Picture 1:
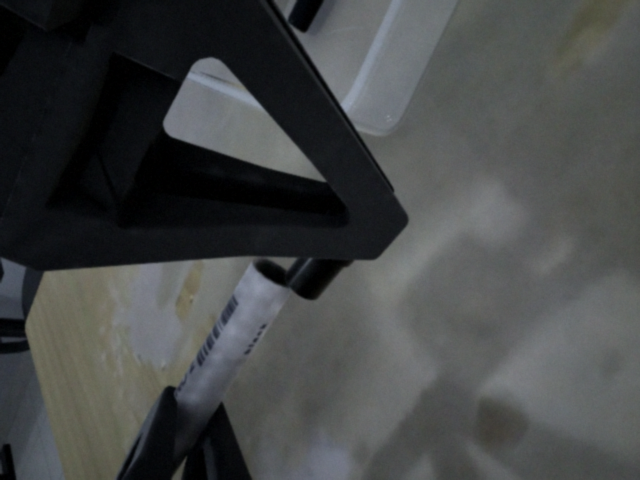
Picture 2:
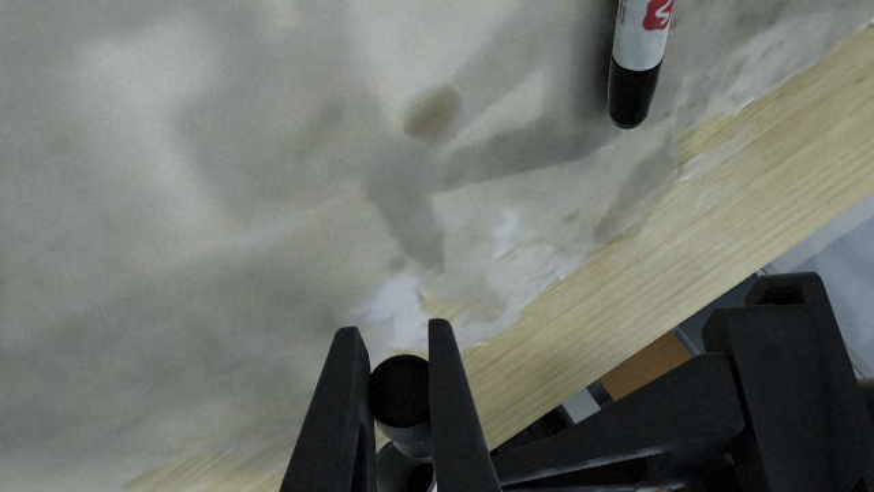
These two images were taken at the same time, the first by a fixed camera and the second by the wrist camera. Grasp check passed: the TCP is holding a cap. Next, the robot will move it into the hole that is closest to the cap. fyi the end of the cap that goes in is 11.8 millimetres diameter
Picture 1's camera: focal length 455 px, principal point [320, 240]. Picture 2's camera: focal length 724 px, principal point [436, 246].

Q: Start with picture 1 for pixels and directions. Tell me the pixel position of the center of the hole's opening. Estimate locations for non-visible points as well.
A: [274, 272]
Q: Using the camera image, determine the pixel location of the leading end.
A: [301, 285]
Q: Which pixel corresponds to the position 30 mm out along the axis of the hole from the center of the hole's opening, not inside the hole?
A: [329, 182]
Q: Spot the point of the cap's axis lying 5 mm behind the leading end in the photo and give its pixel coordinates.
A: [311, 273]
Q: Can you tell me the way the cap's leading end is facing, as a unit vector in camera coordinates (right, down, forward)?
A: [-0.56, 0.73, 0.39]
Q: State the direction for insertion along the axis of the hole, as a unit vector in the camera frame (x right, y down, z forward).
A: [-0.52, 0.81, 0.28]
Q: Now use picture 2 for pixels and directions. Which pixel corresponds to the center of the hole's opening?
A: [404, 471]
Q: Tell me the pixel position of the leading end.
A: [420, 429]
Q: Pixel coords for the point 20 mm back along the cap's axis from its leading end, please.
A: [406, 396]
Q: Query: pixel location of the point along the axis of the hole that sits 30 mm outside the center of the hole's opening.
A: [351, 434]
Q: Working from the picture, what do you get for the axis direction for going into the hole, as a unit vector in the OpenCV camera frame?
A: [0.25, 0.47, 0.85]
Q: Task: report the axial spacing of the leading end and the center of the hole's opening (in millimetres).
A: 1 mm
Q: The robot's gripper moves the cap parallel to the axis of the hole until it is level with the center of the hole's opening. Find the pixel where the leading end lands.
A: [421, 431]
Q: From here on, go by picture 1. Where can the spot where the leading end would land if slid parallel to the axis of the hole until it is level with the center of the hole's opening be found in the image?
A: [299, 289]
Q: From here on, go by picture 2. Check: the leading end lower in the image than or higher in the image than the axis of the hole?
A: higher
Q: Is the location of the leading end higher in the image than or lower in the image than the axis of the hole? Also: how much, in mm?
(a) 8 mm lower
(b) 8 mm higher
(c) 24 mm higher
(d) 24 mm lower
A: b
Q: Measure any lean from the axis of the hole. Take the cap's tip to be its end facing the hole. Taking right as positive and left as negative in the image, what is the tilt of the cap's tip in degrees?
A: -8°
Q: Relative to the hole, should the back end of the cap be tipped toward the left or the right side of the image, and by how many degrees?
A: Toward the left side, 8 degrees
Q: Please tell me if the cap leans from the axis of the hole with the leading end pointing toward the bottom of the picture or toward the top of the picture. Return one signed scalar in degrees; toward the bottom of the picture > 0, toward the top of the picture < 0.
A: 2
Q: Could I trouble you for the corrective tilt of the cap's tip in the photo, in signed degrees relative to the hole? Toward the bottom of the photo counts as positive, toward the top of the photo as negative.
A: -2°
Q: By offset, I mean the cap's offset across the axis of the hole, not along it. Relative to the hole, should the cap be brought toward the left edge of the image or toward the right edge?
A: It should be brought toward the left edge.
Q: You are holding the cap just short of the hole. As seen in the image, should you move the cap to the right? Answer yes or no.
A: No
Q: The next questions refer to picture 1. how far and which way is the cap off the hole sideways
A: 9 mm right
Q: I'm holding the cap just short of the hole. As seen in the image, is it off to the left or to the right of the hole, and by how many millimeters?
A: To the right, 9 mm
